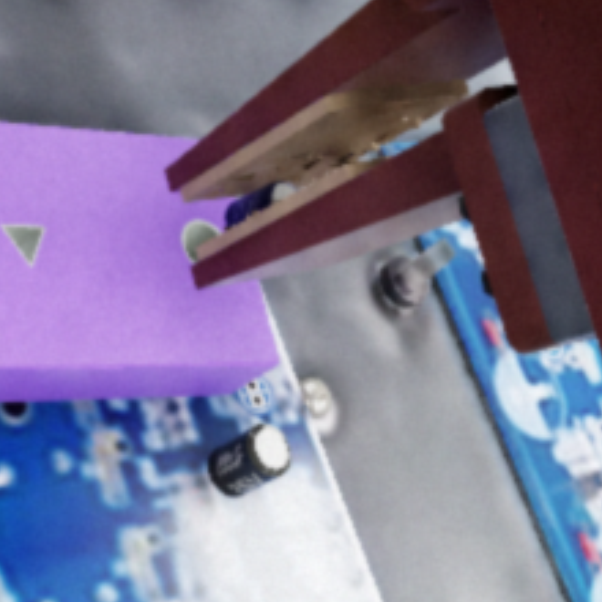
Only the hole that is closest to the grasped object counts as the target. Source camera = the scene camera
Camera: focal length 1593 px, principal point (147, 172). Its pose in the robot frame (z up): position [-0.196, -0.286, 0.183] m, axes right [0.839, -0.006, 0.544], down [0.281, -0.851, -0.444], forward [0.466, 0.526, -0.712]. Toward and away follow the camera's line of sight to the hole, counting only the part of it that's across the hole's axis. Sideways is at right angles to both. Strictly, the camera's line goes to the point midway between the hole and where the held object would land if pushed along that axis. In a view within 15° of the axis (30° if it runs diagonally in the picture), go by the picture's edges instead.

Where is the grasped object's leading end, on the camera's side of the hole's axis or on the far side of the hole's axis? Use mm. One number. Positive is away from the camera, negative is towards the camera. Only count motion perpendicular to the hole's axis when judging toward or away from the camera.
0
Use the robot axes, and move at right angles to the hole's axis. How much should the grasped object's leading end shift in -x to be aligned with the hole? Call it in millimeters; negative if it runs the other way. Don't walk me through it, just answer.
0
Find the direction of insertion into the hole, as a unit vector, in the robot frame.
[0.00, 0.00, -1.00]
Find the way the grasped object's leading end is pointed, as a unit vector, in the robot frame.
[0.01, 0.15, -0.99]
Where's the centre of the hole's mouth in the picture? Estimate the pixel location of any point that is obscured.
(205, 246)
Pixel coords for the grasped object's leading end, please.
(240, 222)
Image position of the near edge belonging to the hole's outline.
(190, 256)
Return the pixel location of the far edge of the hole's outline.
(220, 235)
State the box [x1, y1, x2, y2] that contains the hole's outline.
[184, 223, 226, 269]
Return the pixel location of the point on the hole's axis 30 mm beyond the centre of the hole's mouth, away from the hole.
(332, 154)
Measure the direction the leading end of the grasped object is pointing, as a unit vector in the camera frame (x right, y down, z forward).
[-0.53, 0.31, 0.79]
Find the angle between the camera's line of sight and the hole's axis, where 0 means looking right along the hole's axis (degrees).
44.6°
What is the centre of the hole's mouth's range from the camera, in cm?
23.6 cm
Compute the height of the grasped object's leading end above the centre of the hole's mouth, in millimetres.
9 mm
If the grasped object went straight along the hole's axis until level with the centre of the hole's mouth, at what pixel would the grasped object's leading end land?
(205, 247)
